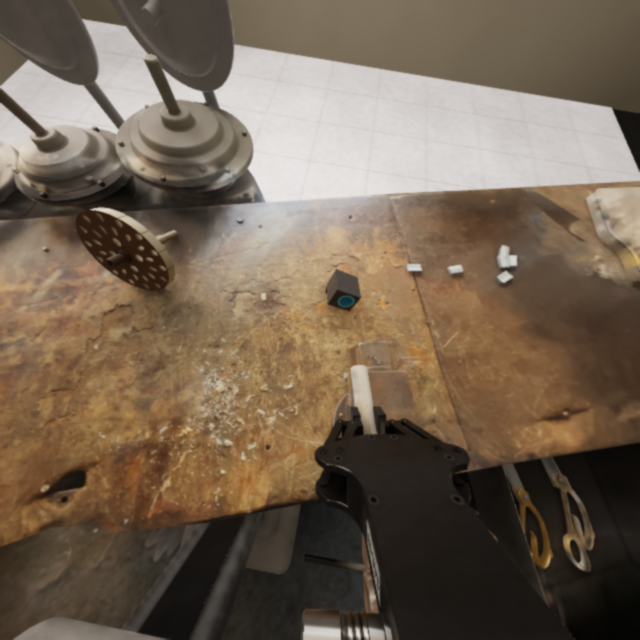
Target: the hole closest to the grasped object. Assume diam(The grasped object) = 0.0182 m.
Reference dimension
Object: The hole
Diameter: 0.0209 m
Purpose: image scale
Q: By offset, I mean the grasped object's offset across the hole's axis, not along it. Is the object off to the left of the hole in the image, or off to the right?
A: It's off to the right.

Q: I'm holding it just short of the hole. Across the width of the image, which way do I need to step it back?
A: To the left.

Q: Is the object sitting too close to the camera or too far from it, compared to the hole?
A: Too close

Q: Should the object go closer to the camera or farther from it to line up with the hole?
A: Farther

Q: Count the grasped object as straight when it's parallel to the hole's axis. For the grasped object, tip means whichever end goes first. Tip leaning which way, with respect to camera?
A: Toward the camera.

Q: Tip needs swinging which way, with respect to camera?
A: Away from the camera.
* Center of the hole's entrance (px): (346, 301)
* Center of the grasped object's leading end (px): (358, 367)
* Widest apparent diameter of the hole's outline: 14 px
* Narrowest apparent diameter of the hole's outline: 9 px
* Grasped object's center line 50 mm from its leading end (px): (365, 418)
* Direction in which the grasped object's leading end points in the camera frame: [-0.01, -0.83, 0.55]
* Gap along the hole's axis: 116 mm
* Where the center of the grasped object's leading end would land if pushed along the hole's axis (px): (349, 295)
